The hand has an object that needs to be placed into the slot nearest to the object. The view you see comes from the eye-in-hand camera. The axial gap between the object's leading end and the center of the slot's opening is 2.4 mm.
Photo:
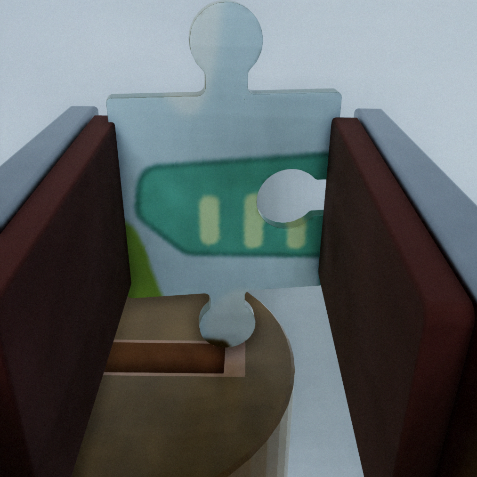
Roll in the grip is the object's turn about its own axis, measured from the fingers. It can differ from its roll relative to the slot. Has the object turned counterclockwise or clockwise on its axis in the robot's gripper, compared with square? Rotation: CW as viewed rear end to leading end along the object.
Counterclockwise
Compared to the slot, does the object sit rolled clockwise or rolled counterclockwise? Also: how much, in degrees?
8° counterclockwise
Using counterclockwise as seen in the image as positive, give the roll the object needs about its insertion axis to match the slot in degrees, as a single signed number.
-8
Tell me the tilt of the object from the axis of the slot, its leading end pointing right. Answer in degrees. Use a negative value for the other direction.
0
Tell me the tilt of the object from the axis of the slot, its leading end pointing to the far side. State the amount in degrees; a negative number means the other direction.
0
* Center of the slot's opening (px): (117, 356)
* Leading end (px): (227, 343)
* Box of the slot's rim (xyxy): [2, 341, 225, 373]
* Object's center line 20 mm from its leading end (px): (226, 229)
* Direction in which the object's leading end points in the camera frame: [-0.01, 0.87, 0.49]
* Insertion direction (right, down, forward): [0.00, 0.87, 0.50]
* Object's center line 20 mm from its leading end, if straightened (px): (225, 229)
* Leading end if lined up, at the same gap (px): (116, 344)
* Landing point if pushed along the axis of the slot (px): (227, 355)
